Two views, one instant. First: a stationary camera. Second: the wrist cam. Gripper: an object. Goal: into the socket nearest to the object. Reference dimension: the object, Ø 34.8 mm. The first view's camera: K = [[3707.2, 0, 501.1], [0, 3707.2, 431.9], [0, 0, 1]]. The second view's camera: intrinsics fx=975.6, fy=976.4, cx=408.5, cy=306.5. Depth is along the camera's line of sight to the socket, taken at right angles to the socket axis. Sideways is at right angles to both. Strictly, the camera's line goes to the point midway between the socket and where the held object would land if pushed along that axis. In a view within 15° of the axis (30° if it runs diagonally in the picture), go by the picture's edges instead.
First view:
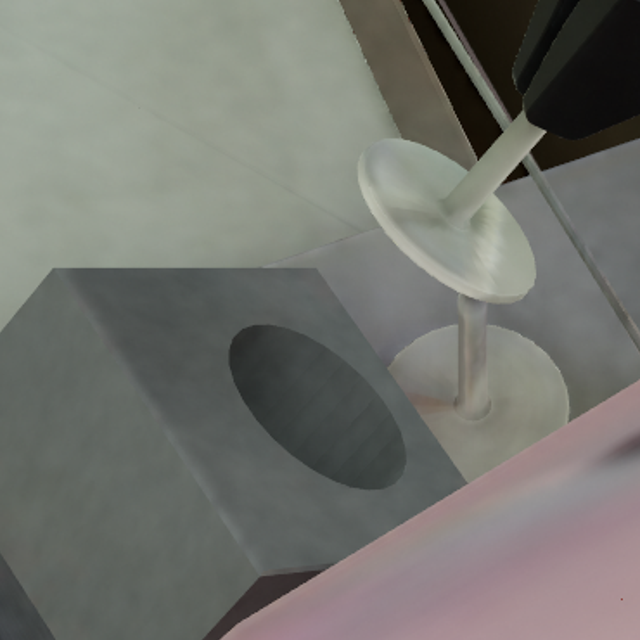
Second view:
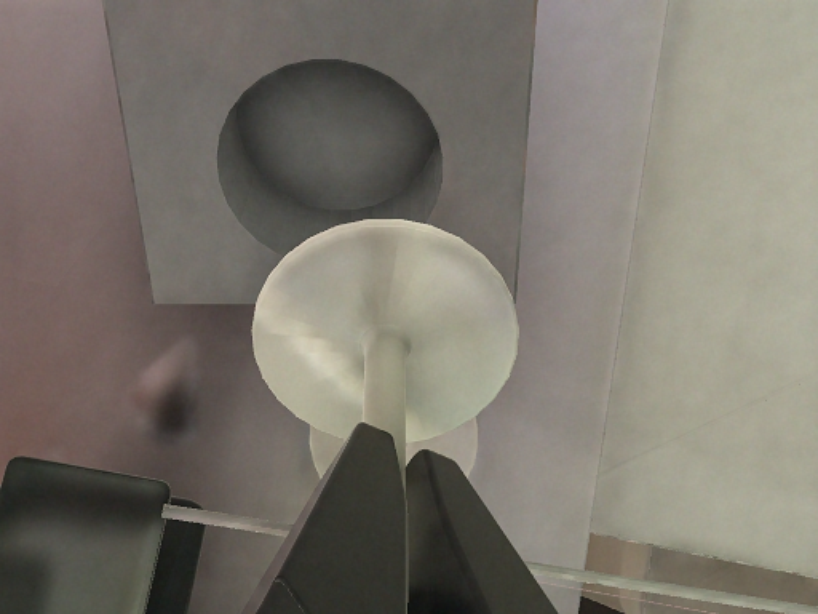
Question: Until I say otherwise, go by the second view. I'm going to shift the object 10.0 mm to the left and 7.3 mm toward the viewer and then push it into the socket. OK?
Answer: Yes. It's already straight, so go ahead.
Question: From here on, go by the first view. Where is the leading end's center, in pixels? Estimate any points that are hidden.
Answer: (443, 225)
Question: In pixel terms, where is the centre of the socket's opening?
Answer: (318, 406)
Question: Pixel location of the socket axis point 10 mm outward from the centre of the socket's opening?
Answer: (354, 366)
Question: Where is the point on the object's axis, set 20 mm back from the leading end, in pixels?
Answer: (517, 140)
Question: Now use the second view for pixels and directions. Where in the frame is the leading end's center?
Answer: (385, 334)
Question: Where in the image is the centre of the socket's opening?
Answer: (330, 169)
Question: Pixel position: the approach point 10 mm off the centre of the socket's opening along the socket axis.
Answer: (326, 197)
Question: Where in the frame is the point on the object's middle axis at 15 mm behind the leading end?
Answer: (384, 404)
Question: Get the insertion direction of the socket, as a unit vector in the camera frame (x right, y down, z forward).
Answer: [0.00, -0.54, 0.84]
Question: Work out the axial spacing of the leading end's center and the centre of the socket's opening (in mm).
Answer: 33.9 mm
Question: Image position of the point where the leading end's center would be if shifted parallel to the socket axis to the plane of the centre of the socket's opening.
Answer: (389, 216)
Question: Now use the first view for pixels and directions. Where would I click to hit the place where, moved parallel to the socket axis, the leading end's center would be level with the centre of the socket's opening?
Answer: (320, 362)
